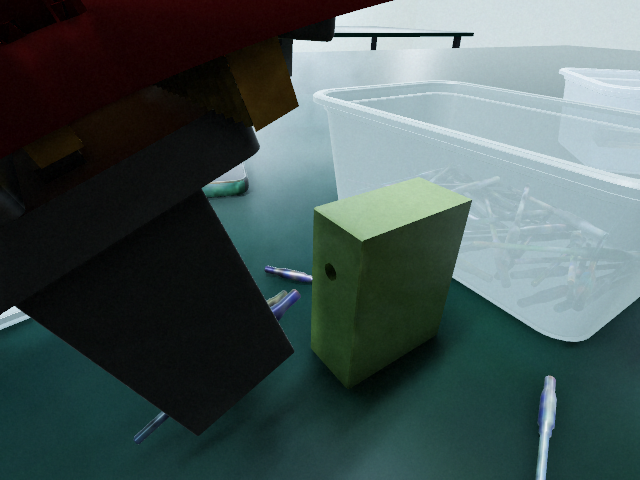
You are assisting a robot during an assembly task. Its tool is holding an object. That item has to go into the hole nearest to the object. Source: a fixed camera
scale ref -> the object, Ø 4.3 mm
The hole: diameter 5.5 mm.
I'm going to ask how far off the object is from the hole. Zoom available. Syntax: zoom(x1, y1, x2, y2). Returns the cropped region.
zoom(240, 250, 340, 350)
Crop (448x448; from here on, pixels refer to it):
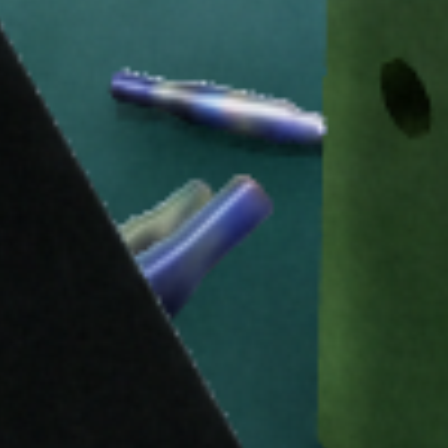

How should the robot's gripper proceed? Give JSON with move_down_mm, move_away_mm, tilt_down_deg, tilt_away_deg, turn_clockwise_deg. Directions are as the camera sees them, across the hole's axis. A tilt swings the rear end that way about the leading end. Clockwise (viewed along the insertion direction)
{"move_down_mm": -1.8, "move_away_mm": -0.9, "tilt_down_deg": -20, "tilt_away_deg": -16, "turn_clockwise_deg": 0}
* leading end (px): (259, 190)
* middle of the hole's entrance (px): (405, 98)
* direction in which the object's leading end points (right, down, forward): [0.72, -0.64, 0.27]
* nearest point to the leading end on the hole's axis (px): (254, 159)
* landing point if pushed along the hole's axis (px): (409, 127)
